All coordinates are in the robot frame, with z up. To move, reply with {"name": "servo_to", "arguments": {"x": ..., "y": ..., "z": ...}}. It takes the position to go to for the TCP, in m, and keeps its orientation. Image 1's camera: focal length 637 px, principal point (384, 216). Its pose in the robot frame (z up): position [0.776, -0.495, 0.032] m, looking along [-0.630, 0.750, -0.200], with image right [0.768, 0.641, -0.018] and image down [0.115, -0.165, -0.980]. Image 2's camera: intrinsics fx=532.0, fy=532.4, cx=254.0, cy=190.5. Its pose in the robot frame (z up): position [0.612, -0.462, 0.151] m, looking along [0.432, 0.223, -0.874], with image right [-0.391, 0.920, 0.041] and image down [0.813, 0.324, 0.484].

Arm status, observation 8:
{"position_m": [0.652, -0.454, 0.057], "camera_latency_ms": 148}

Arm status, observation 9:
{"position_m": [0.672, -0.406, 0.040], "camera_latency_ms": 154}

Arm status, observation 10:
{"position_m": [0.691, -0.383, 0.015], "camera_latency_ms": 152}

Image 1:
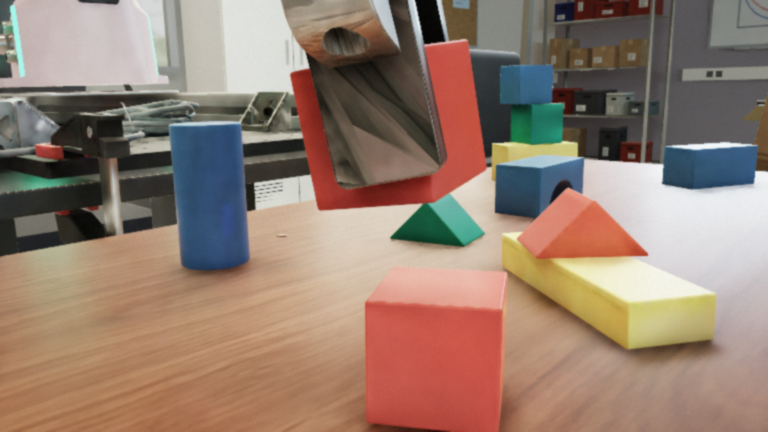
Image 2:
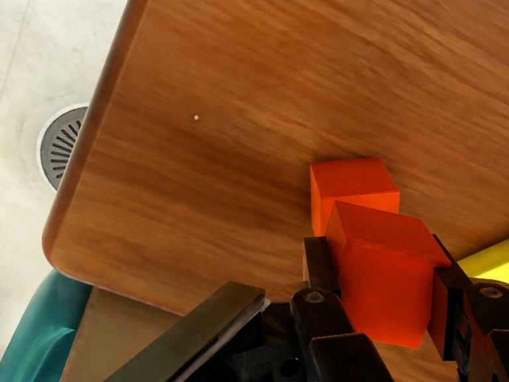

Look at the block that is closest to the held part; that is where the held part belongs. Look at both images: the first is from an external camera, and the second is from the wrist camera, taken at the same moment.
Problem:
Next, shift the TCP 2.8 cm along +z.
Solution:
{"name": "servo_to", "arguments": {"x": 0.691, "y": -0.383, "z": 0.043}}
